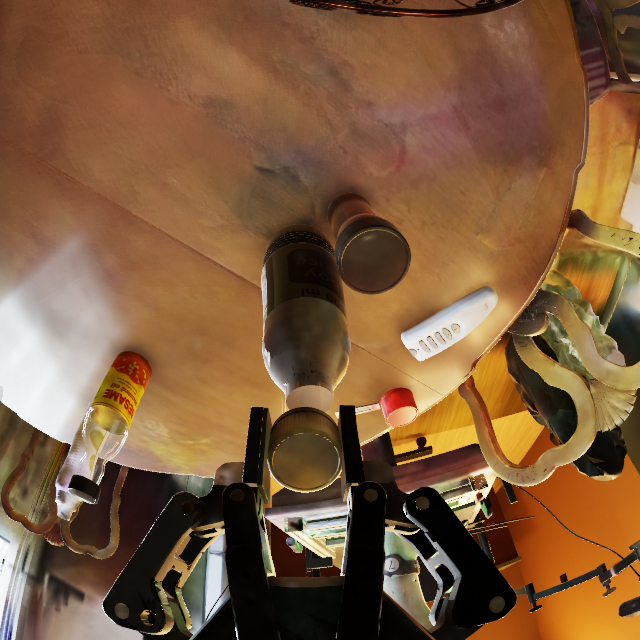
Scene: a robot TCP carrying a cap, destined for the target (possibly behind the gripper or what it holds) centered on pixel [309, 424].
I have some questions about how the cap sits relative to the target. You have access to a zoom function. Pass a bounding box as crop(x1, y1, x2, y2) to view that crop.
crop(250, 390, 360, 500)
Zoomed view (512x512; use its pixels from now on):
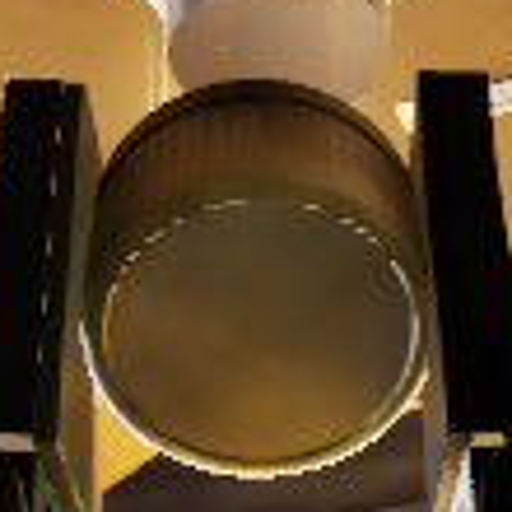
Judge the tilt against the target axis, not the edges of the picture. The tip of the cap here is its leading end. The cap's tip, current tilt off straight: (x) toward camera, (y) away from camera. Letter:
y
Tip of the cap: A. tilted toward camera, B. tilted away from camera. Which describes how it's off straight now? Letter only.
B
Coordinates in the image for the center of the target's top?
(276, 158)
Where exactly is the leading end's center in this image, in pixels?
(255, 231)
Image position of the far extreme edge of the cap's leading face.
(263, 369)
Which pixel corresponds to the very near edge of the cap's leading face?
(246, 78)
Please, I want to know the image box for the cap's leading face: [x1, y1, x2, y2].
[90, 78, 417, 369]
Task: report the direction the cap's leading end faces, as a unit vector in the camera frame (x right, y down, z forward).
[-0.06, -0.11, 0.99]
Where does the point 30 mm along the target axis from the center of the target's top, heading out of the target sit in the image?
(293, 414)
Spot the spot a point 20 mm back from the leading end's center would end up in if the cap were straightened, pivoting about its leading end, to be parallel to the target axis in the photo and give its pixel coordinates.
(264, 407)
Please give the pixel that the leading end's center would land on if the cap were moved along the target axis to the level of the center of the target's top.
(251, 160)
